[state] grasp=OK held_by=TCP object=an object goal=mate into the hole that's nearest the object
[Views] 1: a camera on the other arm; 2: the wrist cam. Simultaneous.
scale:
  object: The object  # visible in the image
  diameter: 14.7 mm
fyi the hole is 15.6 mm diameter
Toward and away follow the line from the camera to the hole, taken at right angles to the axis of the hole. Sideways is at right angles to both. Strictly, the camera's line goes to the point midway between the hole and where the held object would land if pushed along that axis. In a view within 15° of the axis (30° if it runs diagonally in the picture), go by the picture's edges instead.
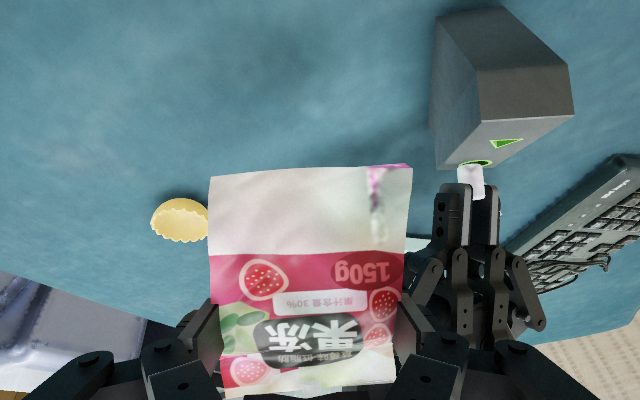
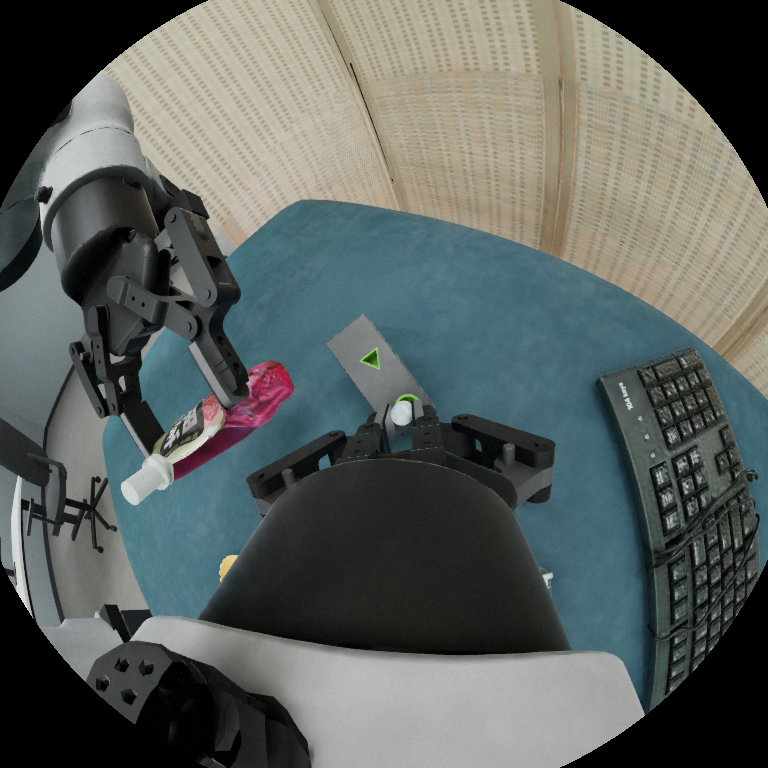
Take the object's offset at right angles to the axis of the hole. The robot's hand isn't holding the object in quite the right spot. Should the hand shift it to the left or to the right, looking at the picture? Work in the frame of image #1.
It should shift it to the right.

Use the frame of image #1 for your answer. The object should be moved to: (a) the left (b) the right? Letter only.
b
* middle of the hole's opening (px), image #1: (475, 164)
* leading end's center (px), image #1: (469, 166)
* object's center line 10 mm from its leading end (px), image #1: (470, 181)
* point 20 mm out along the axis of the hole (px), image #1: (477, 194)
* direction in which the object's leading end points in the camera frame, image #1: [-0.02, -0.98, 0.18]
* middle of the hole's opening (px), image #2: (408, 407)
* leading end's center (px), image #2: (403, 410)
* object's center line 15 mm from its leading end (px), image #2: (402, 413)
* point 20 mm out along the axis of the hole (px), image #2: (406, 411)
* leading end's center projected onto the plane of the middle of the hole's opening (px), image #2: (403, 410)
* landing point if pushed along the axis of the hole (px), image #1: (468, 164)
